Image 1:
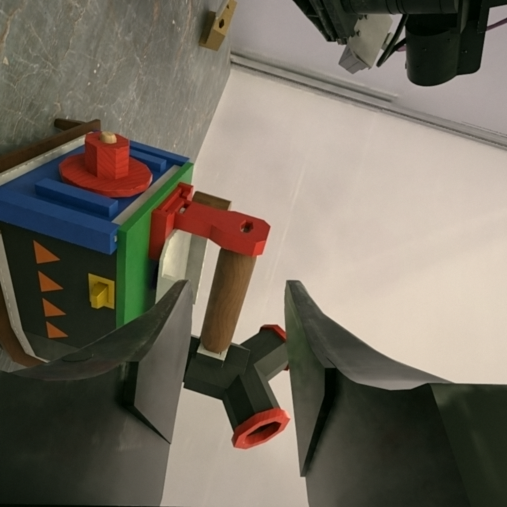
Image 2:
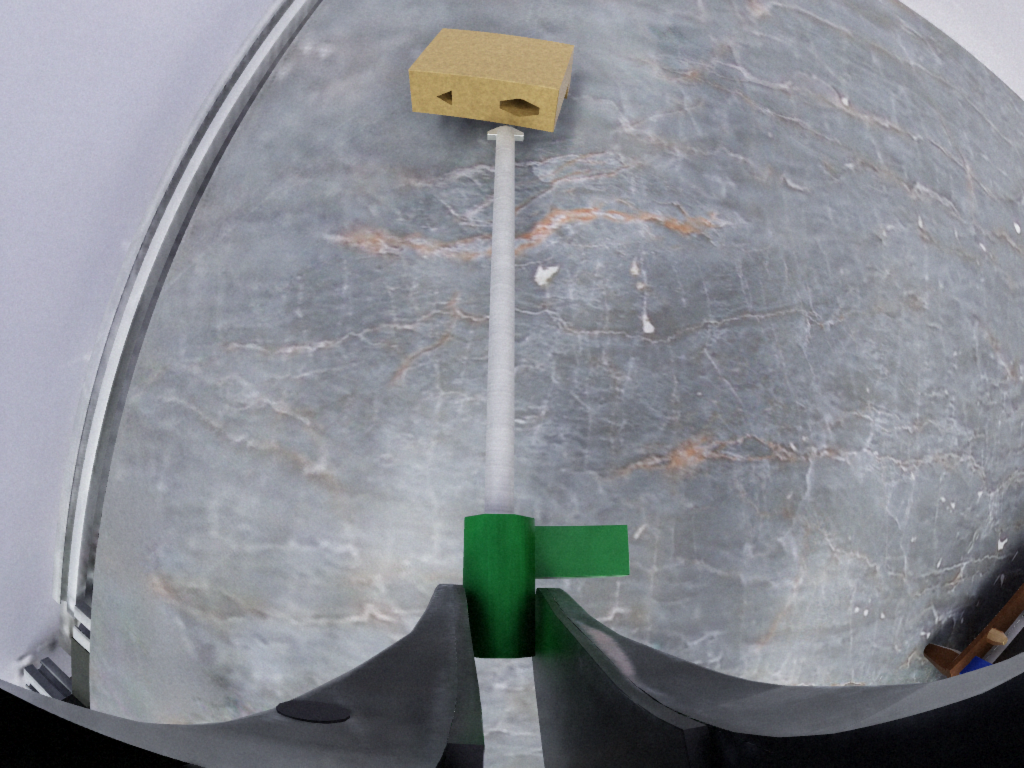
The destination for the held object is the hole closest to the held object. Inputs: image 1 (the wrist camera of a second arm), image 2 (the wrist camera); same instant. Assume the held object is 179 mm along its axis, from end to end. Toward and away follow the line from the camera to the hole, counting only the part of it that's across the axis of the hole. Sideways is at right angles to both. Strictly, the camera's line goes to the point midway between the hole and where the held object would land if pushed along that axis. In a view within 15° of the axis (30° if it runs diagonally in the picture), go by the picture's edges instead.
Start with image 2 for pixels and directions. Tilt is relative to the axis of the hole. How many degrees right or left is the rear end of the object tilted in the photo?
12° right.

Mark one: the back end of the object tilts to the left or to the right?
right

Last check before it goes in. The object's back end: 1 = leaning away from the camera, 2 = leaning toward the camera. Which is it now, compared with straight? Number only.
2

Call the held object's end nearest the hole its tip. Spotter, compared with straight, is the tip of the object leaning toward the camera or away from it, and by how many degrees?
Away from the camera, 4°

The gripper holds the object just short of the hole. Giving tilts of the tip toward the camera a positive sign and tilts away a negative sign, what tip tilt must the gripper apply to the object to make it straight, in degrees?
+4°

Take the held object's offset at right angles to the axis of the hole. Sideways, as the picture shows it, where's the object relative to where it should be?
Too far left

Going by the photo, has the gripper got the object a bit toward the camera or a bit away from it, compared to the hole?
A bit away from the camera, 10 mm.

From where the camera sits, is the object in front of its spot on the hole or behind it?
behind

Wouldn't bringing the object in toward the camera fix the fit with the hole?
Yes
